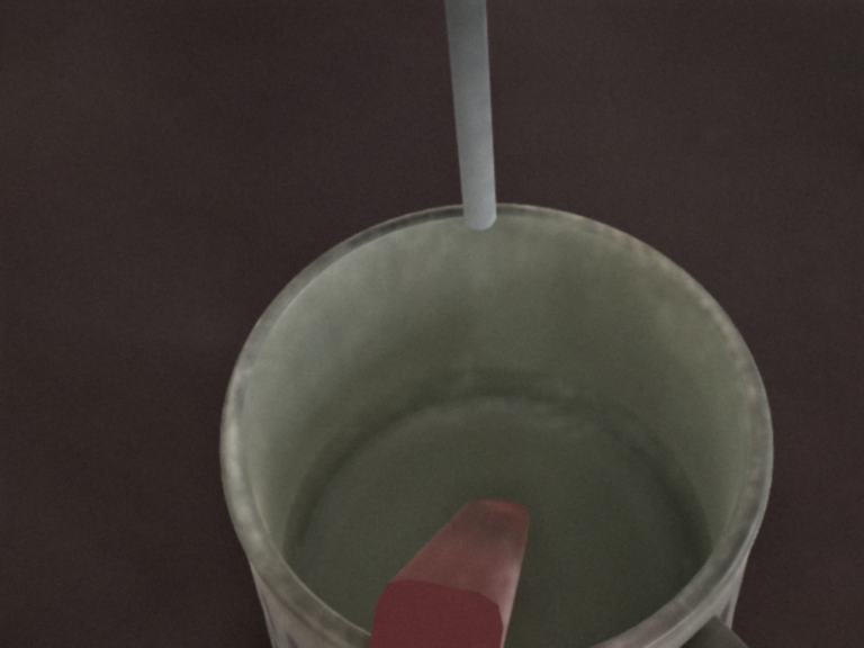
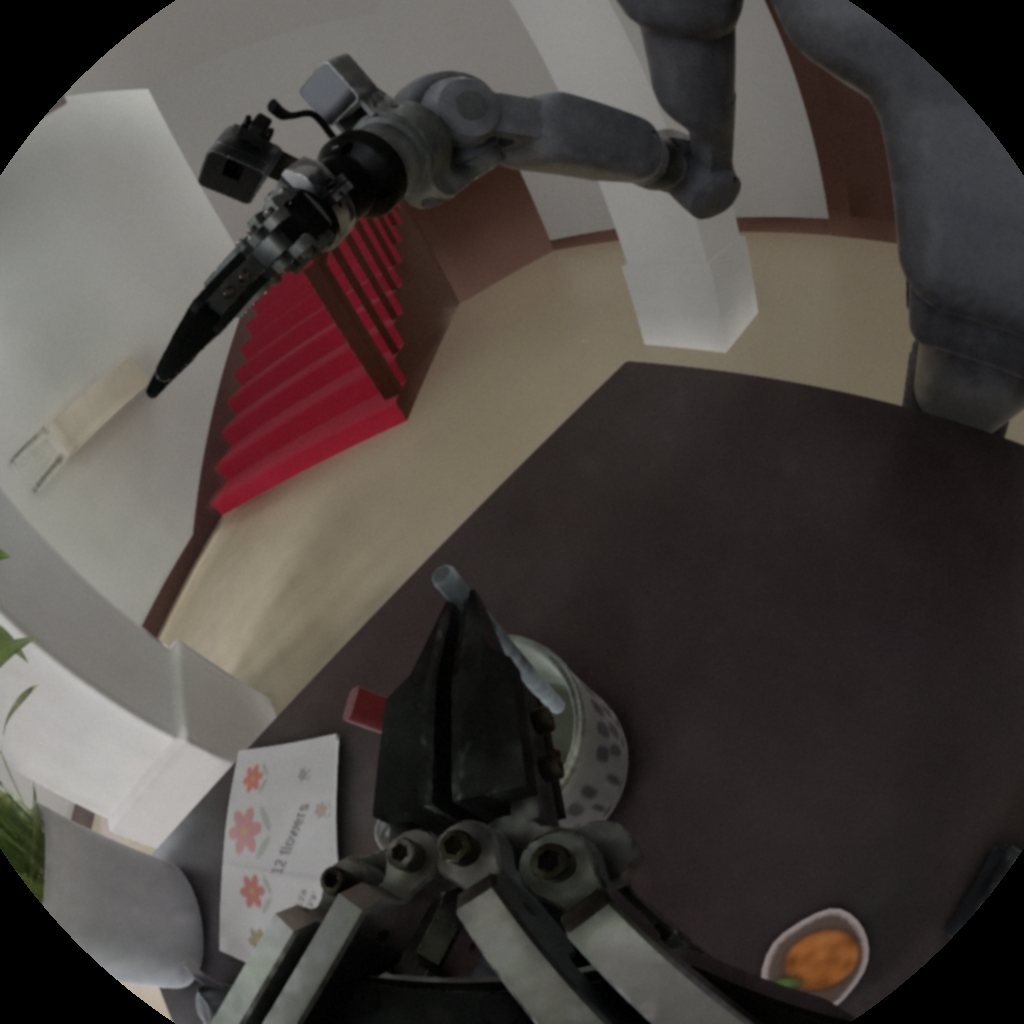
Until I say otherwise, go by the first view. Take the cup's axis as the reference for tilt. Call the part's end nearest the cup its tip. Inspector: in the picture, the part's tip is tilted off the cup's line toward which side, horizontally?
Right

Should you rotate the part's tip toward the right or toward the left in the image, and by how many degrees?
Toward the left, 2°

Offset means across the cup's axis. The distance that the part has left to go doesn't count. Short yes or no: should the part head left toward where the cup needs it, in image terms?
No

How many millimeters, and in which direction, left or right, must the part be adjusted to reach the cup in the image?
1.4 mm, right

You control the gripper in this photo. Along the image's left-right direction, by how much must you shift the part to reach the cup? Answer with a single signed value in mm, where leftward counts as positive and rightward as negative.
-1.4 mm

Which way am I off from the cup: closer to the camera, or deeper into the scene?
Deeper into the scene.
